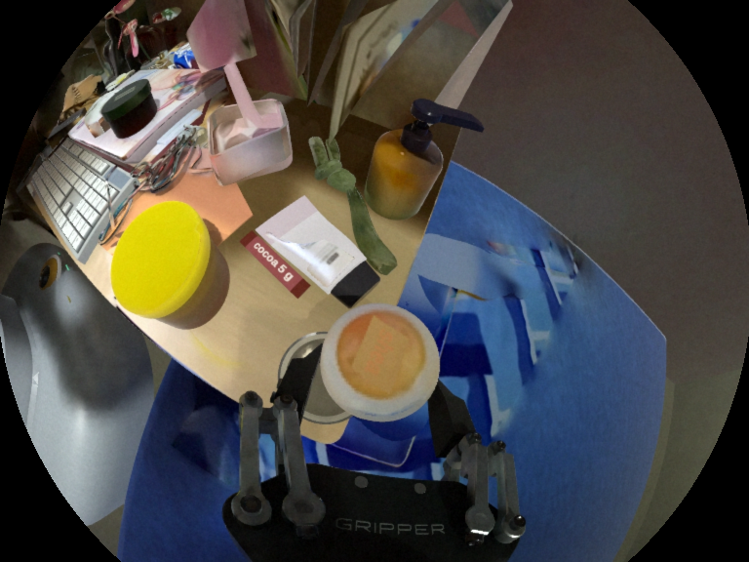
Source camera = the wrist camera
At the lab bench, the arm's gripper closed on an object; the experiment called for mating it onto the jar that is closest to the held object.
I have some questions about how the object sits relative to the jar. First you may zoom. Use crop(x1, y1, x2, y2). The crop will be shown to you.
crop(200, 190, 480, 470)
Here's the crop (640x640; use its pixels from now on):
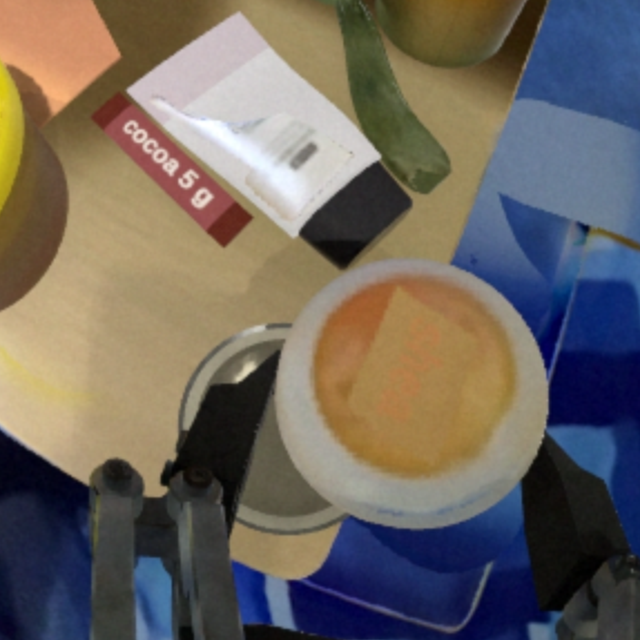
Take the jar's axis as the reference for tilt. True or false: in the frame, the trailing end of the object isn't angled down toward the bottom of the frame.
True
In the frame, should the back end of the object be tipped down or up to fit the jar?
down
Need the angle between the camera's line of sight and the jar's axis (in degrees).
1.0 degrees
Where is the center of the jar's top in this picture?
(286, 429)
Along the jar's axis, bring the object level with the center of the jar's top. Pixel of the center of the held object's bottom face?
(396, 399)
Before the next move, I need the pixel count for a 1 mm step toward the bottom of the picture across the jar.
3.5
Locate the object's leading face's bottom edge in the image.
(410, 526)
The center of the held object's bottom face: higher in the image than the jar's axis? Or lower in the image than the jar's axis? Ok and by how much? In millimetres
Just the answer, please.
Higher, 9.4 mm
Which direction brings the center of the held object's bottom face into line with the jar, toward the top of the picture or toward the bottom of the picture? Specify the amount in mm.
Down, 9.4 mm
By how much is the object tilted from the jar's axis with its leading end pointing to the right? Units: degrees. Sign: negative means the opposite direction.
-2.5
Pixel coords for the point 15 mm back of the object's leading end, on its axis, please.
(420, 387)
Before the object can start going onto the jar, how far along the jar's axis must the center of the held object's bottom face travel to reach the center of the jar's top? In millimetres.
Hard to tell when looking along the axis: roughly 10 to 28 mm. A look from the side would help.
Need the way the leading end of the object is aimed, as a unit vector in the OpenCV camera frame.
[-0.22, 0.46, 0.86]
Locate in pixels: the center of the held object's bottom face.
(406, 397)
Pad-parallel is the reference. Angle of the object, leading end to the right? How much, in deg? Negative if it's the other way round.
-0.1
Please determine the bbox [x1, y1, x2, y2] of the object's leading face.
[275, 277, 525, 526]
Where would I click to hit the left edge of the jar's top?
(177, 422)
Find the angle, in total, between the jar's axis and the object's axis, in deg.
7.8 degrees
